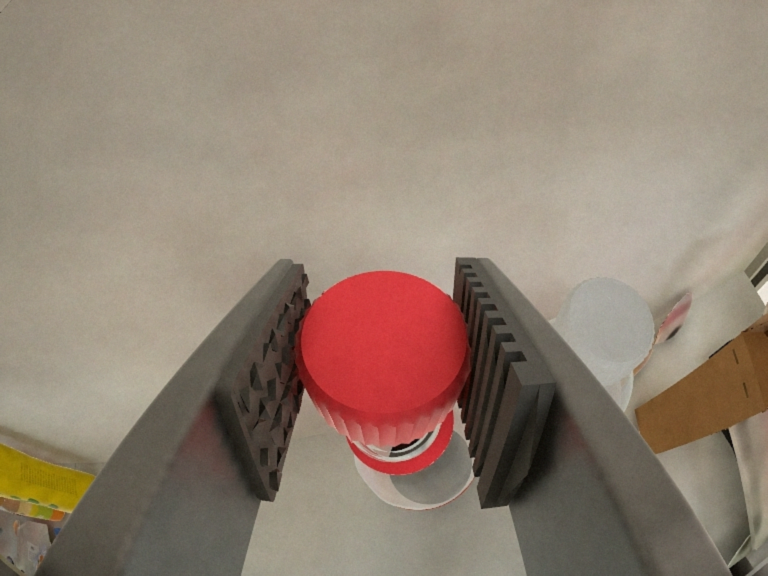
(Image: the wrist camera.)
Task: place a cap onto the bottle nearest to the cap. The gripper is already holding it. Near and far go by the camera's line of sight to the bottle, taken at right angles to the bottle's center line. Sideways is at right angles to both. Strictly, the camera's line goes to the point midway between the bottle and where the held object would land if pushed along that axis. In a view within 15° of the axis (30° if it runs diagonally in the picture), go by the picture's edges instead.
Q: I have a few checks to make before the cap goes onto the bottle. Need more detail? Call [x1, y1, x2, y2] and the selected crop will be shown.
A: [270, 260, 530, 520]
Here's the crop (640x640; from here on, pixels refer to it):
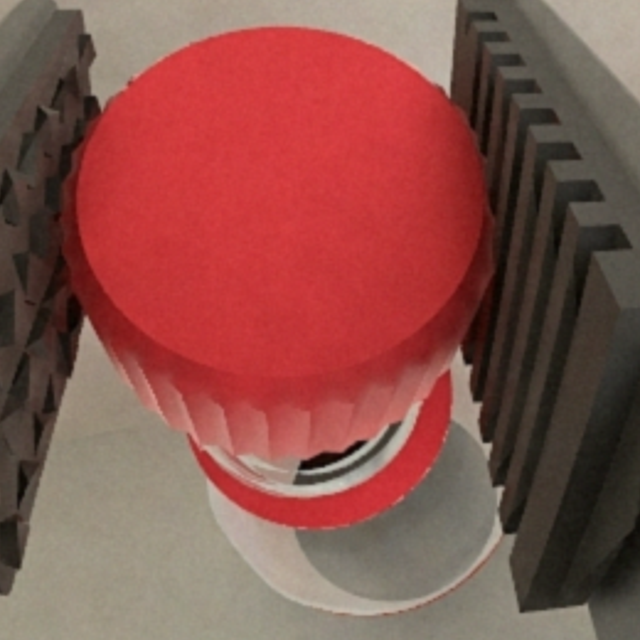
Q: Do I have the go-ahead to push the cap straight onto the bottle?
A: Not yet. Swing the cap's back end 11.1° left, pivoting on its leading end. Move the cap 2.9 mm left. Then guide it straight on.
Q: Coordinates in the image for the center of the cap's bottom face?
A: [281, 283]
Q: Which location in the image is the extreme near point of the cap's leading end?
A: [380, 438]
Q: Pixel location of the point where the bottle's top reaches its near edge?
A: [359, 468]
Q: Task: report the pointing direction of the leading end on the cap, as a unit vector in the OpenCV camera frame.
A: [0.01, 0.63, 0.78]
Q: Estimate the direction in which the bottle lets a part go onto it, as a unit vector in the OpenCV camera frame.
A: [0.18, 0.55, 0.82]
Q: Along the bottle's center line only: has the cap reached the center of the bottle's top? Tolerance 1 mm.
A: No
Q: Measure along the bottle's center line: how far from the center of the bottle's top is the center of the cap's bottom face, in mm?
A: 19.7 mm
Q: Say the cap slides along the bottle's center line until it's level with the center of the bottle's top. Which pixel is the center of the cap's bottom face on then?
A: [316, 346]
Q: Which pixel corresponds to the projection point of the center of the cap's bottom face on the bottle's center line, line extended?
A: [253, 307]
